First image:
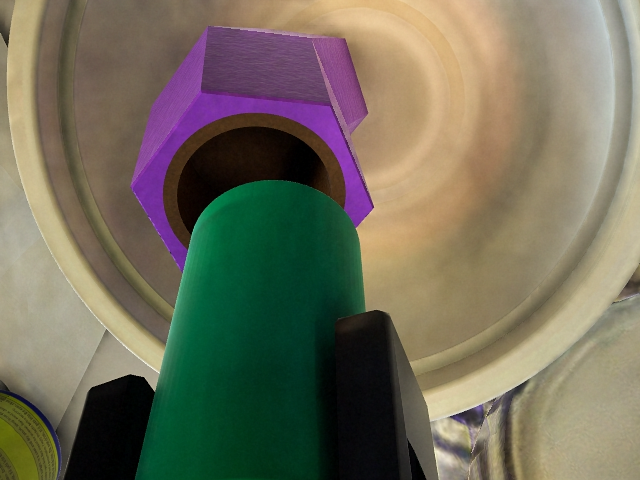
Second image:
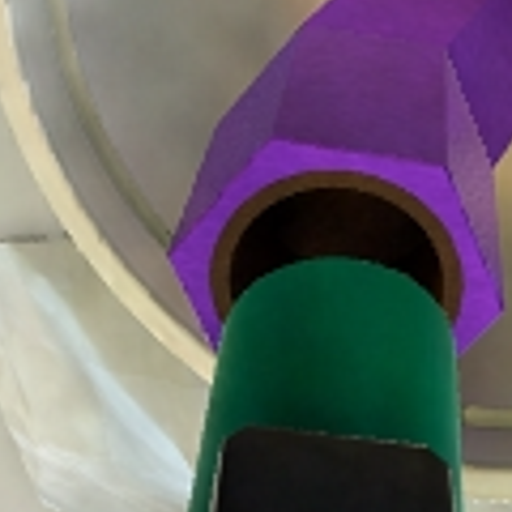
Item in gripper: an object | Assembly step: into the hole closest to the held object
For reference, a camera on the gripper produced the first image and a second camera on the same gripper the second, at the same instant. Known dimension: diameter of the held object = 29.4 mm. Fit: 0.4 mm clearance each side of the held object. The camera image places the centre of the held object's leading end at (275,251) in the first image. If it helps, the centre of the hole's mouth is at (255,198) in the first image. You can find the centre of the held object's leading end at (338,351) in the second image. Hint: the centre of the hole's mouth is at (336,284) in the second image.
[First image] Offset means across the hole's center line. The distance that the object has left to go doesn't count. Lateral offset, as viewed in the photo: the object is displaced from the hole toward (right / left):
Right
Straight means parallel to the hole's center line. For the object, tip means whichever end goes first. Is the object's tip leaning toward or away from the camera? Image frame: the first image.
It's leaning toward the camera.
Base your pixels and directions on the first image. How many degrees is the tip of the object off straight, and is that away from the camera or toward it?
4.5°, toward the camera
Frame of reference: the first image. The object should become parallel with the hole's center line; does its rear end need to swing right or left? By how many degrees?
right, 5.1 degrees
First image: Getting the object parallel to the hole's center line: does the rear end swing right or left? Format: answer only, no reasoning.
right
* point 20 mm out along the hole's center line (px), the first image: (258,251)
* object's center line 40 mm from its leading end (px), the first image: (263,431)
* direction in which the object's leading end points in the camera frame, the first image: [-0.01, -0.57, 0.82]
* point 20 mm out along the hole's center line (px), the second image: (324,368)
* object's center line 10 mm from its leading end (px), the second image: (334,408)
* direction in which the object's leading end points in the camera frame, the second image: [0.01, -0.43, 0.90]
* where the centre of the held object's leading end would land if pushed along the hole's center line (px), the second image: (348,268)
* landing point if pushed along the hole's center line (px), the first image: (271,199)
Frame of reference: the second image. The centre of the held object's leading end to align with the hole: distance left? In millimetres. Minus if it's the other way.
1.4
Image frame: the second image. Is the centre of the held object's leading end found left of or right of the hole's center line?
right
